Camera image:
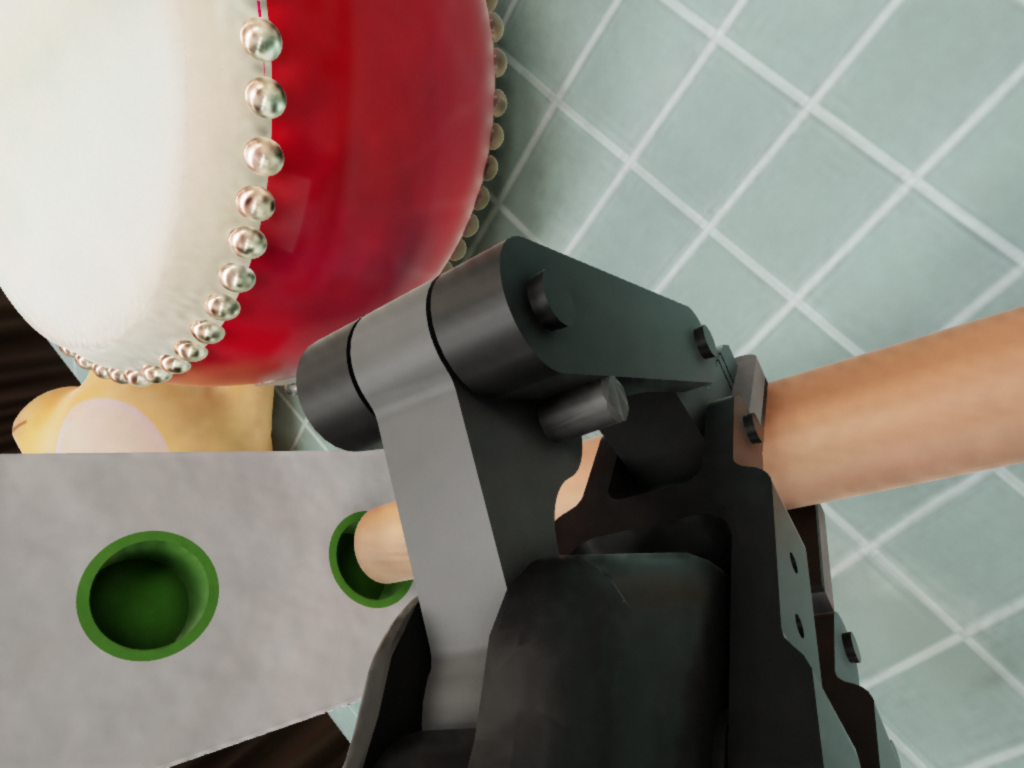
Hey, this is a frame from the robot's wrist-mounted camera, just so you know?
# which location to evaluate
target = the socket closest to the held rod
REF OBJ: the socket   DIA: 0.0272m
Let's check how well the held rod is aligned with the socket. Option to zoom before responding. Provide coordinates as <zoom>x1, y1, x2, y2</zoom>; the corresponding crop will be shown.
<zoom>280, 300, 640, 660</zoom>
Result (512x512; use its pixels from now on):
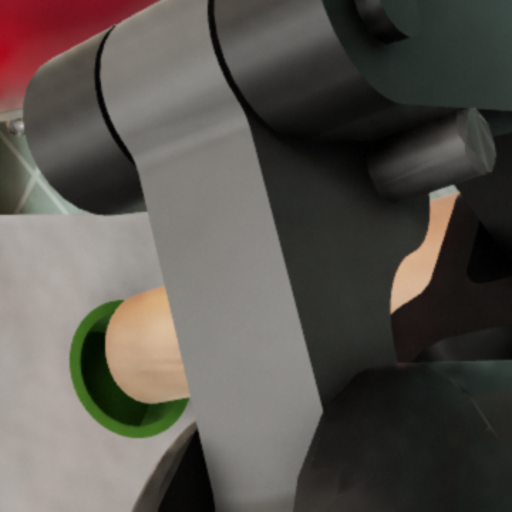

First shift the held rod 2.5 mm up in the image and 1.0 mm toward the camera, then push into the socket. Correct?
No. That move goes the wrong way. Tilt the held rod's back end 12° up in the image and 5° toward the camera, pivoting on its leading end. Move the held rod 2.5 mm down in the image and 1.0 mm toward the camera. Then slide it straight in.

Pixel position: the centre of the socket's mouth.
(133, 366)

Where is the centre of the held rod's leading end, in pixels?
(140, 349)

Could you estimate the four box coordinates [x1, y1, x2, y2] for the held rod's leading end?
[100, 299, 177, 402]

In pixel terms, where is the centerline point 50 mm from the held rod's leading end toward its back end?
(311, 306)

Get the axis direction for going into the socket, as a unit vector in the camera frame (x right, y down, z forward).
[-0.66, 0.48, 0.58]

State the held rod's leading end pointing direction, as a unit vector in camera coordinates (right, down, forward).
[-0.80, 0.31, 0.51]

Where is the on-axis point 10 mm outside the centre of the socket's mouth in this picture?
(157, 352)

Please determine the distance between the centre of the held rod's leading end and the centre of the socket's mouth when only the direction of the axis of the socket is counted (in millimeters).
4.1 mm

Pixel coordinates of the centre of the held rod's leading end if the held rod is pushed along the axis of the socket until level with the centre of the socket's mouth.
(131, 355)

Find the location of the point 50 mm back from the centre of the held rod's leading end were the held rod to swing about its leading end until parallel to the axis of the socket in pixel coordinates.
(275, 266)
